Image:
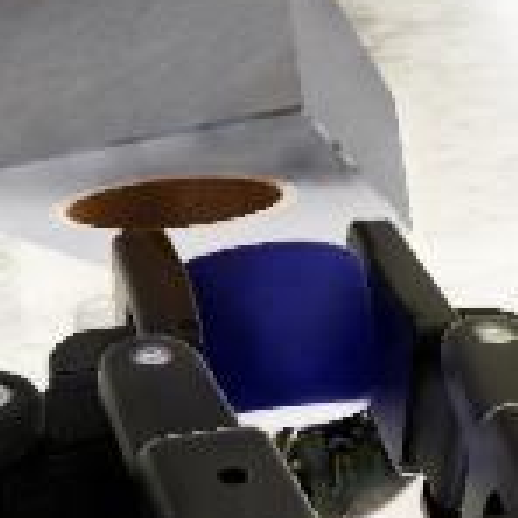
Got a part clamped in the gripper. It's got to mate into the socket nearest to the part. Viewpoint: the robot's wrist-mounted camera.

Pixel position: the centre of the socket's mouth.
(174, 205)
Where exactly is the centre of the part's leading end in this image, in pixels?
(260, 265)
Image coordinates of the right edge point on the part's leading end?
(361, 255)
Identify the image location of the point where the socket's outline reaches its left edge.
(66, 216)
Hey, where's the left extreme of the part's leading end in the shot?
(160, 275)
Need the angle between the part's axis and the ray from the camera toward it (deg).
76°
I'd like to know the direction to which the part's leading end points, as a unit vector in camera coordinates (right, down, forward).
[-0.06, -0.96, 0.29]
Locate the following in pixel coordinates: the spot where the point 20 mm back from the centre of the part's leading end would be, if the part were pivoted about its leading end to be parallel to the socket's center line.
(272, 401)
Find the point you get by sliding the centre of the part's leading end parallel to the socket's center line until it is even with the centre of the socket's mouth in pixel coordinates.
(254, 196)
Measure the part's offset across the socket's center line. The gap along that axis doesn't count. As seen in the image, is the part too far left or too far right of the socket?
Too far right
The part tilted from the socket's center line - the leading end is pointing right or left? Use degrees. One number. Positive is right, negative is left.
-1
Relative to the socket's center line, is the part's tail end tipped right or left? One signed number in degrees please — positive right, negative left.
1
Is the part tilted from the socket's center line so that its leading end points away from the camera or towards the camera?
away
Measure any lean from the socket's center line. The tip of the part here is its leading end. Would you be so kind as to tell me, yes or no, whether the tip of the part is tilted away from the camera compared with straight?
Yes
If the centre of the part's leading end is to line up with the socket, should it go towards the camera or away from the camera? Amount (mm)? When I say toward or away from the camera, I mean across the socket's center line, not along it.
Unclear from this view: somewhere between 5.0 mm towards and 5.0 mm away. I'd look again from closer, or from another side.
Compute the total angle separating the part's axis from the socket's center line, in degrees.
4°
